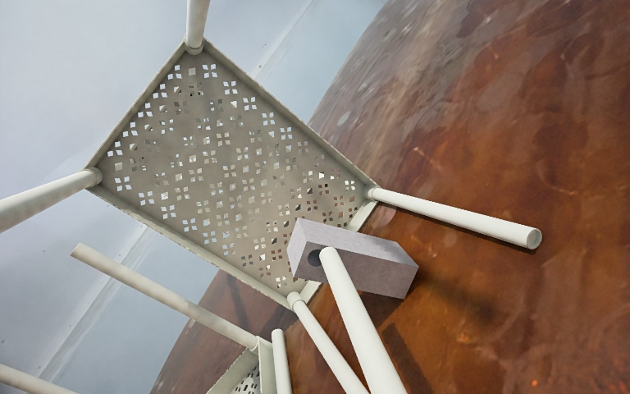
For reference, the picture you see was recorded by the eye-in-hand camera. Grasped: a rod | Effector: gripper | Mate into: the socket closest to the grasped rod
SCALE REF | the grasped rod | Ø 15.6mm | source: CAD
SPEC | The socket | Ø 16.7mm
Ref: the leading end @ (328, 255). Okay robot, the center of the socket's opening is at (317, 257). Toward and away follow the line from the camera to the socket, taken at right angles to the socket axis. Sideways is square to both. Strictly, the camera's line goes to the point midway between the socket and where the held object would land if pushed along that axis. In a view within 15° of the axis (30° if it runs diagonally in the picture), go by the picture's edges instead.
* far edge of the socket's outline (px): (320, 265)
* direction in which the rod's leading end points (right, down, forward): [-0.17, -0.32, 0.93]
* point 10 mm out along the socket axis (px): (319, 263)
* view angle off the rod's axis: 30 deg
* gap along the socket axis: 6.7 mm
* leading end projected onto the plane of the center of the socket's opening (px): (326, 251)
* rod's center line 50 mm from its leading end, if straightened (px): (344, 288)

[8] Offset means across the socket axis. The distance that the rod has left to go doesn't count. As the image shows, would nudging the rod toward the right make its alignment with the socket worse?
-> Yes

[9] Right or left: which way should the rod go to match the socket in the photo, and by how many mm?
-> Left, 9.8 mm

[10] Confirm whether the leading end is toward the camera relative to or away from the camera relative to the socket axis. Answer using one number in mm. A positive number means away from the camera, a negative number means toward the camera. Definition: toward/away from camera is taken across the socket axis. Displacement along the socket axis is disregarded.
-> -2.1

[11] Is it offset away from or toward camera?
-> Toward

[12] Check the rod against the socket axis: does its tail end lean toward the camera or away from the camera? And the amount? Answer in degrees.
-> toward, 1 deg
